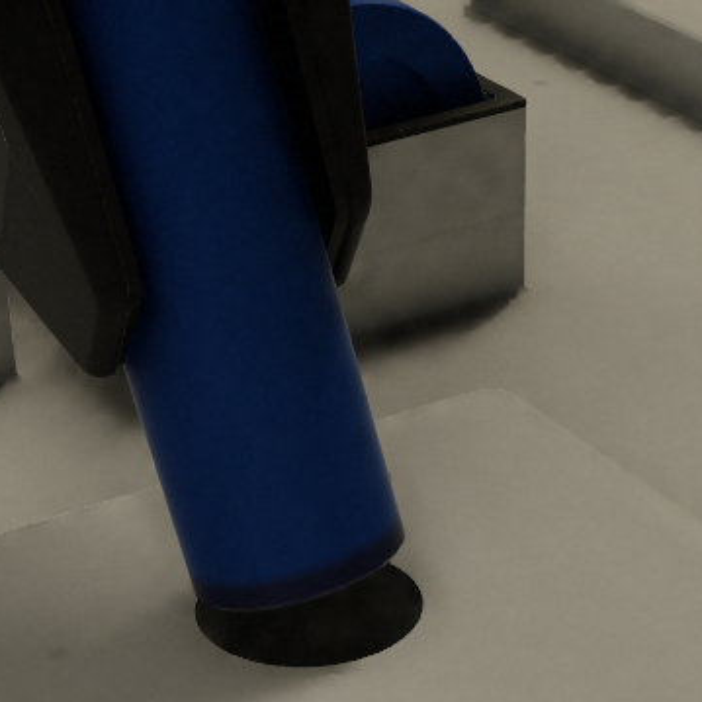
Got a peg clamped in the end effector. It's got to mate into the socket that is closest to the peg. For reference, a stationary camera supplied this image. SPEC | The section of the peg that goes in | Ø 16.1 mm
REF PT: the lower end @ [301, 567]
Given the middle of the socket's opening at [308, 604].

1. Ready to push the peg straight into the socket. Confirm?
No. Swing the peg's top 13° right and 11° towards the camera, pivoting on its lower end. Then push it straight in.
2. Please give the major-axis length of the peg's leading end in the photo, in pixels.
218
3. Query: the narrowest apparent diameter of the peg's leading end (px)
71
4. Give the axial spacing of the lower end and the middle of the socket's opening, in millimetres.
3.2
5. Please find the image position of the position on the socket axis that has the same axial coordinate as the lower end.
[307, 567]
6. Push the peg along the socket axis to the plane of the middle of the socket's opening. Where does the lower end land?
[302, 605]
